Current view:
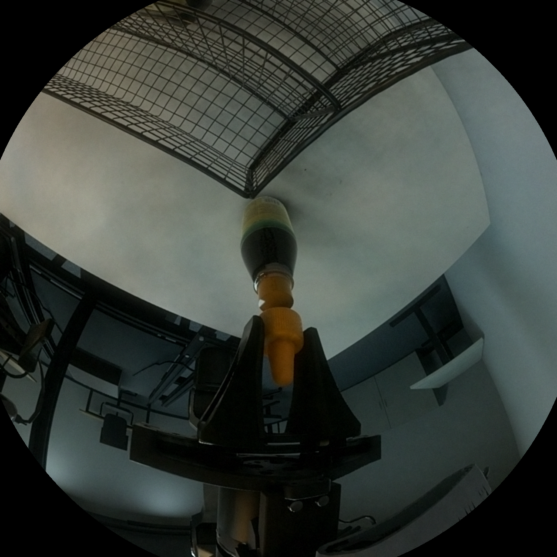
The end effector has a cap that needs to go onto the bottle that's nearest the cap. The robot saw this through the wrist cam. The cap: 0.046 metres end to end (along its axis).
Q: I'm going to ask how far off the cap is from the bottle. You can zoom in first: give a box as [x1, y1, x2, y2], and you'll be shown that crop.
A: [210, 260, 360, 410]
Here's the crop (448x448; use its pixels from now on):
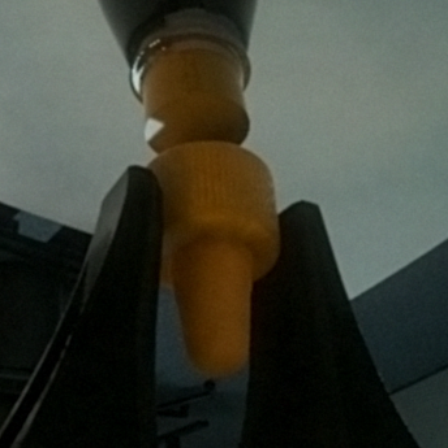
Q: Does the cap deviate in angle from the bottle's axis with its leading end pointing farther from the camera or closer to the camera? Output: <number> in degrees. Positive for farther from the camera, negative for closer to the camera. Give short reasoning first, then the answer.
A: Leading end at (204,187)
30 mm back along its center line: (213,300)
If it were straight, that would be at (220,304)
The difference has a component of 4.6 px closer to the camera
At about 2.1 px/mm, that's 4.6 / 2.1 = 2.2 mm
Its back end leans asin(2.2 / 30) = 4° that way, so its leading end points farther from the camera
Answer: 4
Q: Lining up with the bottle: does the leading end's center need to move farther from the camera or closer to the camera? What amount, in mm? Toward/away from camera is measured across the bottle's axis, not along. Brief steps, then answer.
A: Leading end at (204,187), bottle at (197,130)
Gap along the axis ≈ 13.6 mm
Pushed straight on, it lands at (198,143)
Its miss has a component of 12.2 px farther from the camera
Scale that way ≈ 2.7 px/mm
Offset = 12.2 / 2.7 = 4.5 mm
Answer: 4.5 mm closer
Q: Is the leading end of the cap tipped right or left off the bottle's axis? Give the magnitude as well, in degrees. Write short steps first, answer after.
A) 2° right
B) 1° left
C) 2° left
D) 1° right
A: Leading end at (204,187)
30 mm back along its center line: (213,300)
If it were straight, that would be at (220,304)
The difference has a component of 6.5 px left
At about 5.02 px/mm, that's 6.5 / 5.02 = 1.3 mm
Its back end leans asin(1.3 / 30) = 2° that way, so its leading end points right
Answer: A
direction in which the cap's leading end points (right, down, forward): [-0.06, -0.61, 0.79]
